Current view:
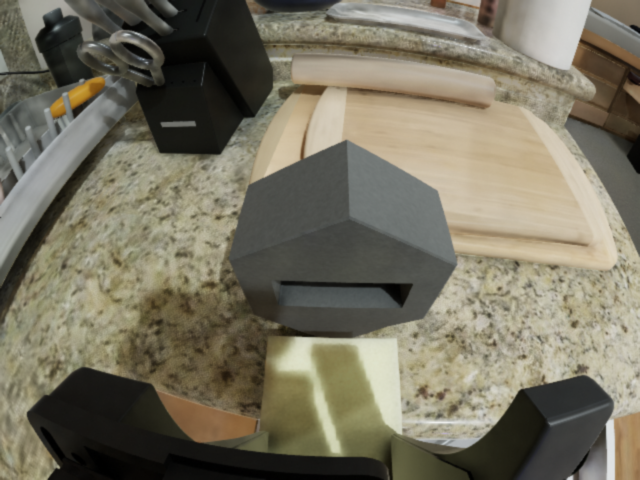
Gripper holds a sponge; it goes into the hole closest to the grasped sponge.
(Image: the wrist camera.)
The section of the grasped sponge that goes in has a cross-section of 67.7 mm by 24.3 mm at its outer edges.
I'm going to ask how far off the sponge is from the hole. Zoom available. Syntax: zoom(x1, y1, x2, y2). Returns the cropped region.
zoom(250, 180, 550, 480)
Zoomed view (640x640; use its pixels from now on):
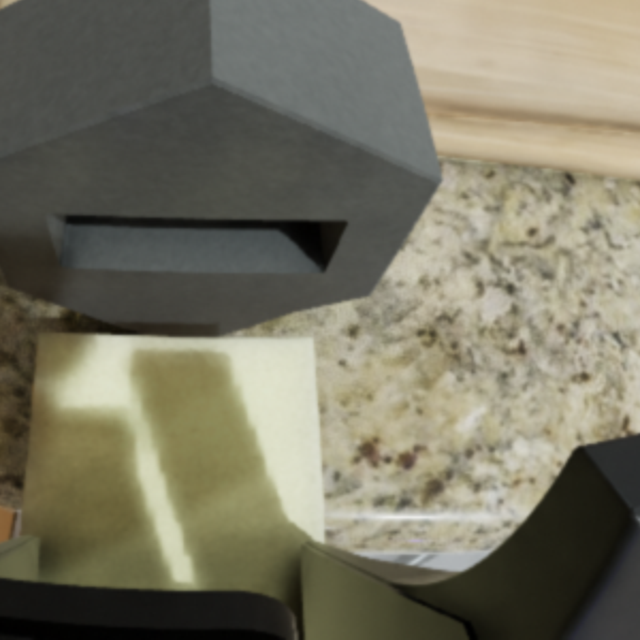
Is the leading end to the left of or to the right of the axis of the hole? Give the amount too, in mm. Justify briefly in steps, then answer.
Leading end at (175, 350), hole at (195, 247)
Gap along the axis ≈ 22.2 mm
Pushed straight in, it lands at (177, 273)
Its miss has a component of 17.8 px to the left
Scale that way ≈ 3.83 px/mm
Offset = 17.8 / 3.83 = 4.6 mm
Answer: 4.6 mm left
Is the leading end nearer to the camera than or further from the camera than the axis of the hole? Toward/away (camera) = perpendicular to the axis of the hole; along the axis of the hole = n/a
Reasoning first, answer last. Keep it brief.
Leading end at (175, 350), hole at (195, 247)
Gap along the axis ≈ 22.2 mm
Pushed straight in, it lands at (177, 273)
Its miss has a component of 26.6 px further from the camera
Scale that way ≈ 1.7 px/mm
Offset = 26.6 / 1.7 = 15.6 mm
Answer: further
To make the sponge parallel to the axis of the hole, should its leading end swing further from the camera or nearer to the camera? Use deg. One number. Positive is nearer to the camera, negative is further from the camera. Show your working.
If it were straight, the sponge would be seen about 71° from end-on
It's seen about 72° from end-on
Its rear end leans 72 - 71 = 1° further from the camera, so its leading end points nearer to the camera
Answer: -1
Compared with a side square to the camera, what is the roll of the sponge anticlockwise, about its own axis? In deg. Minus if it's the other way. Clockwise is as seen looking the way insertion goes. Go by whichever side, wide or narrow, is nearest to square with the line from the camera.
-1
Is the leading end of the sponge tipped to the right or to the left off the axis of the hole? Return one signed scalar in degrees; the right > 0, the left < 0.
0
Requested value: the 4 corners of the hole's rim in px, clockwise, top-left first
(44, 213), (349, 220), (324, 273), (59, 267)
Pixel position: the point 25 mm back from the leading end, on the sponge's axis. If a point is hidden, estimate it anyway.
(173, 445)
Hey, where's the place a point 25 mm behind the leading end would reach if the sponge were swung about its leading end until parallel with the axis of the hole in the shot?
(172, 445)
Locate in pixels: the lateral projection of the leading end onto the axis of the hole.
(194, 329)
